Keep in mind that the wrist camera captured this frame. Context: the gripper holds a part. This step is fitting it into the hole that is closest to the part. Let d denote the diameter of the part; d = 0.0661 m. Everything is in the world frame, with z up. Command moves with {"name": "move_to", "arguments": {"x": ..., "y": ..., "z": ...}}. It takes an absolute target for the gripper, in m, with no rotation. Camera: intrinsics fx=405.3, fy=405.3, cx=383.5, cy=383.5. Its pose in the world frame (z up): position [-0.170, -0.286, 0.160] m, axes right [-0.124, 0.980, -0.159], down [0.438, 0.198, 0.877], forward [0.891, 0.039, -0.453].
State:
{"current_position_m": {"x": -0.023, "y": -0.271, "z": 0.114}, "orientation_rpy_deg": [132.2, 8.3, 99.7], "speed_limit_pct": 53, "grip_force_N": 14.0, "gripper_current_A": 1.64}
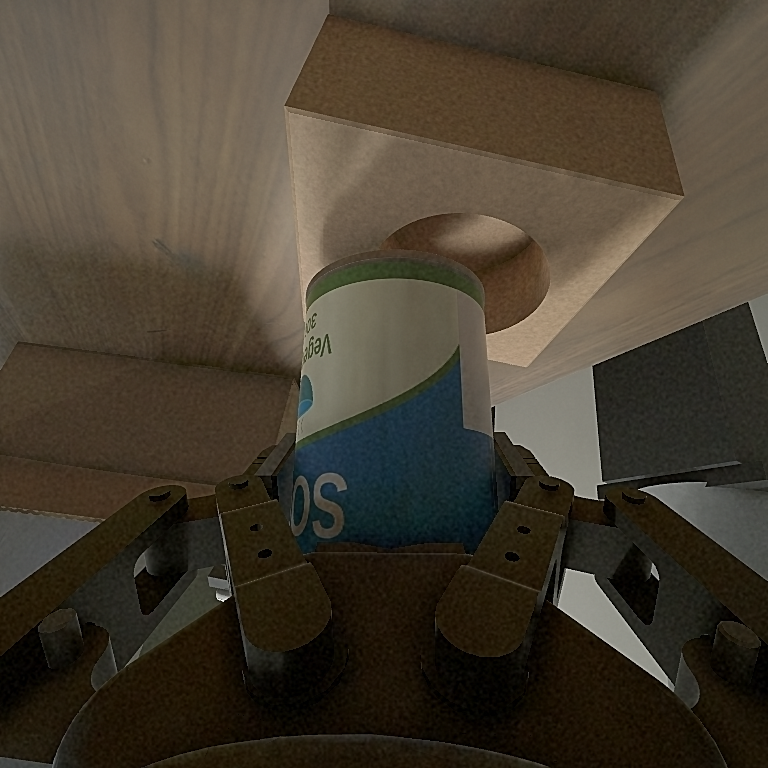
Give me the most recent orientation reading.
[132.2, 8.3, 99.7]

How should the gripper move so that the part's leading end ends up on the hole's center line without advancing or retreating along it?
{"name": "move_to", "arguments": {"x": -0.026, "y": -0.249, "z": 0.114}}

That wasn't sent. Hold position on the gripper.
{"name": "move_to", "arguments": {"x": -0.023, "y": -0.271, "z": 0.114}}
